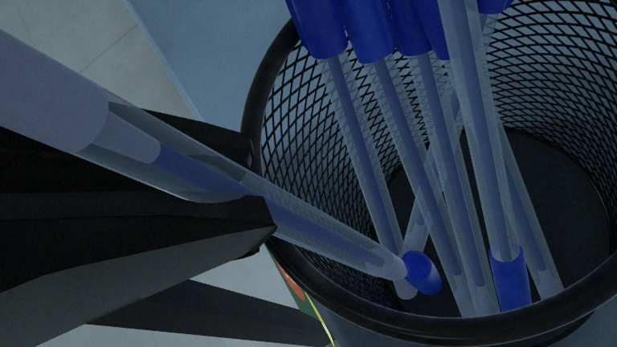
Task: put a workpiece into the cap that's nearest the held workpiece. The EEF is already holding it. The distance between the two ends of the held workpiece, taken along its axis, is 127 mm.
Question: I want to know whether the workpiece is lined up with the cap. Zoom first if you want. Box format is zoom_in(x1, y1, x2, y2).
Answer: zoom_in(360, 230, 460, 330)
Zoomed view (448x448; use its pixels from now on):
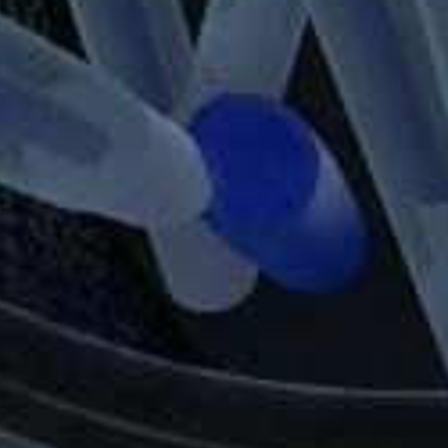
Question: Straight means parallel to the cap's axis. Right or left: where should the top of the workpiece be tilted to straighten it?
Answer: right
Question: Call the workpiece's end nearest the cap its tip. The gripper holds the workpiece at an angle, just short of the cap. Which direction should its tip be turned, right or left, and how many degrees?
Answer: Left, 7 degrees
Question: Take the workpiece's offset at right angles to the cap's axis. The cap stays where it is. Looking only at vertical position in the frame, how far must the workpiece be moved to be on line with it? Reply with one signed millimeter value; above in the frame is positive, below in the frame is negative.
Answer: +3.0 mm
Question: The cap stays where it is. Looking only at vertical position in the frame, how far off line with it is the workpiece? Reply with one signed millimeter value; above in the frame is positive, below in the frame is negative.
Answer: -3.0 mm
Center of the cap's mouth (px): [246, 163]
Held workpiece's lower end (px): [213, 203]
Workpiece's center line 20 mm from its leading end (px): [113, 155]
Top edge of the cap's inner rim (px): [242, 105]
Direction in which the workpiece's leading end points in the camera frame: [0.44, 0.30, 0.85]
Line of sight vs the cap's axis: 12°
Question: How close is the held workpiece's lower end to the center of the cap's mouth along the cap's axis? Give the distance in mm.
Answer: Can't tell exactly when looking along the axis: about 0 to 7 mm. A side view would settle it.
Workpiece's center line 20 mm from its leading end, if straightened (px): [157, 150]
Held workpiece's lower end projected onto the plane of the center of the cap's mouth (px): [221, 211]
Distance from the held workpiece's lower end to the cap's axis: 3.5 mm
